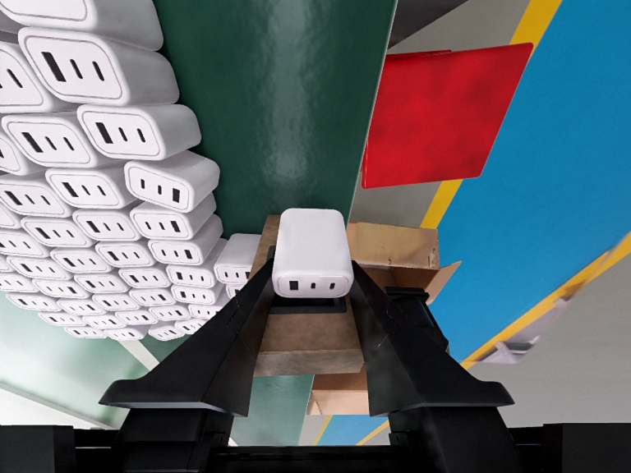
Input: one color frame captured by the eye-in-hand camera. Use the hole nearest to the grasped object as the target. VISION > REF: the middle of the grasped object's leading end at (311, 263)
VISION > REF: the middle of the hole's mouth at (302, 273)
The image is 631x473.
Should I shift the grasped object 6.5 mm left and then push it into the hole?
No. Swing the grasped object's tail end 11° farther from the camera, pivoting on its leading end. Then make that move, and slide it straight in.

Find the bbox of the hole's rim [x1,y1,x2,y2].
[262, 249, 339, 307]

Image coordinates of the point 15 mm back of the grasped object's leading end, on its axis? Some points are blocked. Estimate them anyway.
(312, 250)

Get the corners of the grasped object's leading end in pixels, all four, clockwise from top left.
(288, 236), (333, 237), (340, 298), (282, 298)

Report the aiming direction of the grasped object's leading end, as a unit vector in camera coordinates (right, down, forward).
[-0.06, 0.68, 0.73]

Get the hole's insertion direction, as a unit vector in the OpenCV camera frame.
[-0.05, 0.81, 0.59]

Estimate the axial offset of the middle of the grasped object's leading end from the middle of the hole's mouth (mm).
10.4

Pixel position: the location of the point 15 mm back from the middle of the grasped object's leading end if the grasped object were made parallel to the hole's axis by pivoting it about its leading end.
(312, 247)

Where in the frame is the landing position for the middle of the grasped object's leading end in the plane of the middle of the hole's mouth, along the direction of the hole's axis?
(310, 273)

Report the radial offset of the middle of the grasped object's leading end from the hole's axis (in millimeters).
6.5
